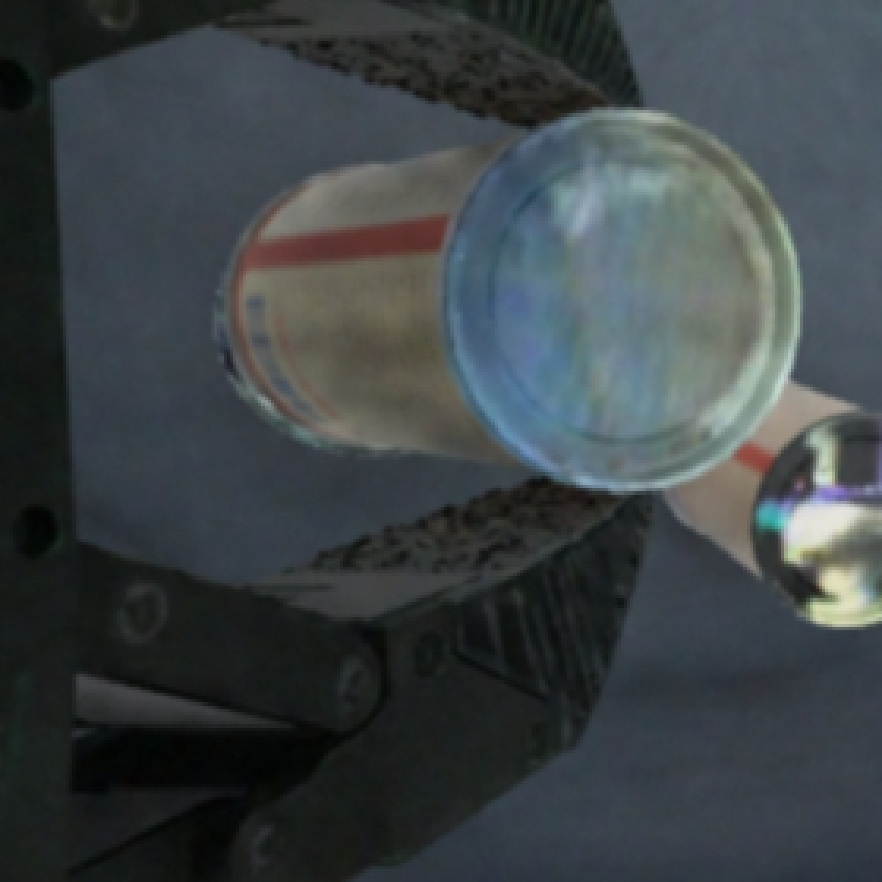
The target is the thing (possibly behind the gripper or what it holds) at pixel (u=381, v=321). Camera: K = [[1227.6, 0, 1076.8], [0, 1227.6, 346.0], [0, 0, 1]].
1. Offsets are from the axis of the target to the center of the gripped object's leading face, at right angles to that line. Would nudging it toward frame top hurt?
Yes

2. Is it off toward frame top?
Yes

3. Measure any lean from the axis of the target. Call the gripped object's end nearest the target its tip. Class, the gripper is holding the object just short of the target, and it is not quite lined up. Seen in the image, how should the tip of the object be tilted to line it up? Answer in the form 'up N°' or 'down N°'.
up 4°

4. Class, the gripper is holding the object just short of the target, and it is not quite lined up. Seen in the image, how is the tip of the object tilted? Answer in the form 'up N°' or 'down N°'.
down 4°

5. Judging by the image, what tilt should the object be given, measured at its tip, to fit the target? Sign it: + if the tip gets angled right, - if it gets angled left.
16°

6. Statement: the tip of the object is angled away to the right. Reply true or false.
false
